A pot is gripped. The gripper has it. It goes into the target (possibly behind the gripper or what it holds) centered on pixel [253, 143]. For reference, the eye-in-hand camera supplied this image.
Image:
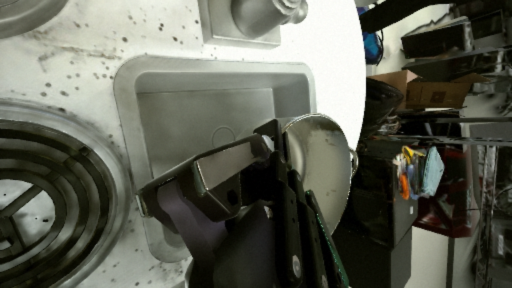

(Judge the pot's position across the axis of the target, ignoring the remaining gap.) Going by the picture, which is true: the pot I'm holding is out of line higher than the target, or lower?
lower

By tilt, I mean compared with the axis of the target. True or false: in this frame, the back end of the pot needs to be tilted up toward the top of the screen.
True

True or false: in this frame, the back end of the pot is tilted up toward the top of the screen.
False
